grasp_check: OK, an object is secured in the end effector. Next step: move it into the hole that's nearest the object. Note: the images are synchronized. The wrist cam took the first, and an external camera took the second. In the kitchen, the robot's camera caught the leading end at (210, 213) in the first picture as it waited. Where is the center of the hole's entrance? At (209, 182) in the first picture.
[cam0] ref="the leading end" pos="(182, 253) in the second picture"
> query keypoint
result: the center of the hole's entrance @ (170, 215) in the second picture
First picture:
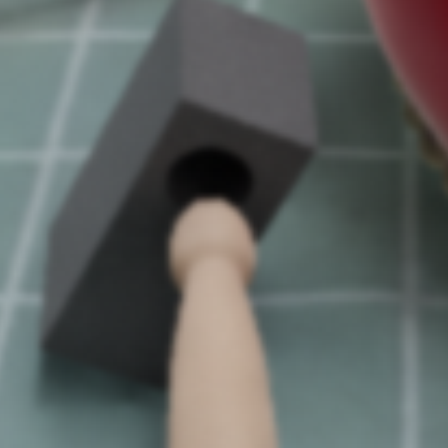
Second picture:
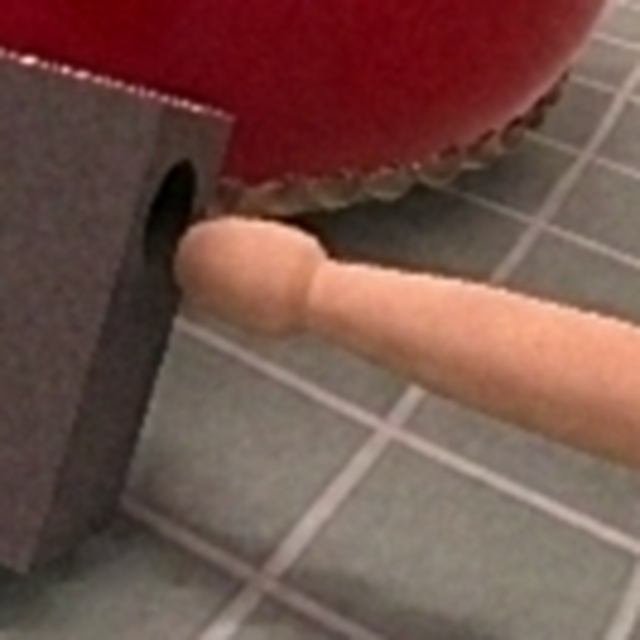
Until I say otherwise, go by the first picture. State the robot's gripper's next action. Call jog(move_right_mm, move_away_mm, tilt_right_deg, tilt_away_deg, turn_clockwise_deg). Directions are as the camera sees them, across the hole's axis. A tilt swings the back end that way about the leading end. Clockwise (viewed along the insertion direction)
jog(0.1, -4.9, -1, 2, 0)
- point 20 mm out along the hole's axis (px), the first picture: (211, 257)
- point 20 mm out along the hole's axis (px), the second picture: (316, 264)
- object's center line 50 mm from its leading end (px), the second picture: (561, 374)
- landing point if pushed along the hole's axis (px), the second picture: (166, 248)
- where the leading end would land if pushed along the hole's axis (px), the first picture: (209, 205)

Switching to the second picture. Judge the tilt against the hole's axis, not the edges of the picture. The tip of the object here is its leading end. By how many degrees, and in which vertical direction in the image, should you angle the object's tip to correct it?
2° up

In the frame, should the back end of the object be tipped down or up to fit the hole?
down

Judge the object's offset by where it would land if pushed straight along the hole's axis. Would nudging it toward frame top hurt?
No

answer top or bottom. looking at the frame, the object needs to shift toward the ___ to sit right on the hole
top
